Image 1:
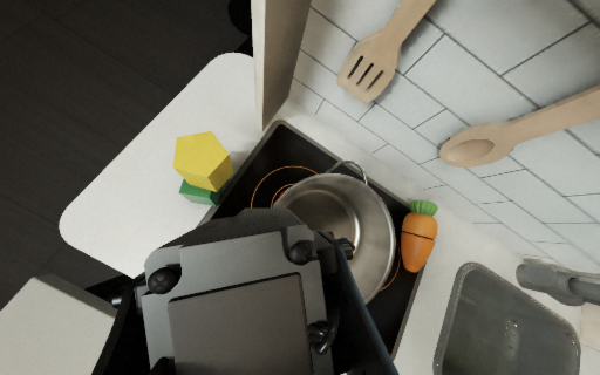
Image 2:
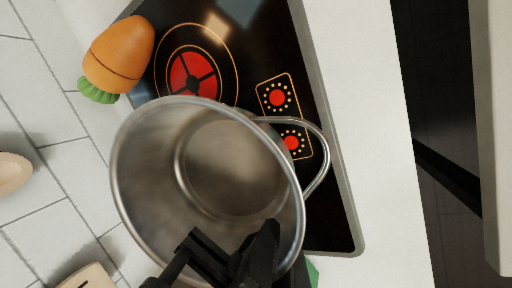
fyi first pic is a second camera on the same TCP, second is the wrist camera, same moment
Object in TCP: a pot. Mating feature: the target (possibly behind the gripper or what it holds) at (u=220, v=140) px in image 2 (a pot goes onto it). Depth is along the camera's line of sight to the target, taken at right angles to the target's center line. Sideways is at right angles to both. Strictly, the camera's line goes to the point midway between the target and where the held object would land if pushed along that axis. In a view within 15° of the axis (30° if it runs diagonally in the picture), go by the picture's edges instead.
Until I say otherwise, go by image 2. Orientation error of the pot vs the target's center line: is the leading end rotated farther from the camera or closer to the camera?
Farther
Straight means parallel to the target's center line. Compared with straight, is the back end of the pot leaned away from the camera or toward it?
Toward the camera
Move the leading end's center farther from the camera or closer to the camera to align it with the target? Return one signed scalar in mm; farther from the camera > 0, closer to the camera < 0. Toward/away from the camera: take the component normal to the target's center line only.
2.6
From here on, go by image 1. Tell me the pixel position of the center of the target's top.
[331, 234]
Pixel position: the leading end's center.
[315, 232]
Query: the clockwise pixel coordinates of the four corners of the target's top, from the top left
[280, 122], [434, 224], [389, 360], [189, 246]
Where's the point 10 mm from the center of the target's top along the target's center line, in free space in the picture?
[334, 234]
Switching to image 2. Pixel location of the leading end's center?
[229, 171]
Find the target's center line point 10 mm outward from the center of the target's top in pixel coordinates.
[214, 144]
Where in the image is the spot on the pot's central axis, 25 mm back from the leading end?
[215, 185]
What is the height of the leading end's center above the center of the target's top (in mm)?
18.6
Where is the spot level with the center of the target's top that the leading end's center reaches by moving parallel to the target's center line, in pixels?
[239, 161]
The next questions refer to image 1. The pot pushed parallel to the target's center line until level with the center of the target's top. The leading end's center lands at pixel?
[310, 231]
